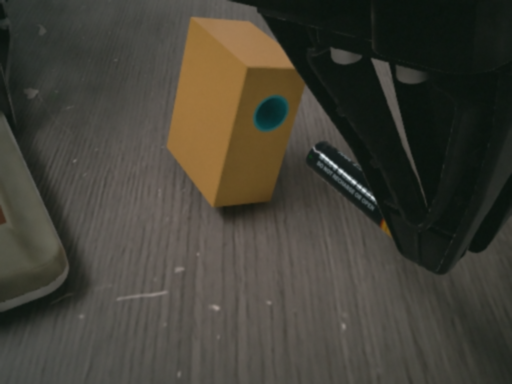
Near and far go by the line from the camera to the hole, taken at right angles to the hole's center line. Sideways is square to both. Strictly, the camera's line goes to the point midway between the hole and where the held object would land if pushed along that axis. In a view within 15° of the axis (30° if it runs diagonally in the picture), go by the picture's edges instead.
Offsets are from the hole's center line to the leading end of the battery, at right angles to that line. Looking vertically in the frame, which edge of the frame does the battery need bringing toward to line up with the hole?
The bottom edge
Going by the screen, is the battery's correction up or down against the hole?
The correction is down on the screen.
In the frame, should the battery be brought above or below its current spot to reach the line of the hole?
Below
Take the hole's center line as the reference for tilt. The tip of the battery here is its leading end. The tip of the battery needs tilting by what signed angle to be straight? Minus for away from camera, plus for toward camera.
-12.0°
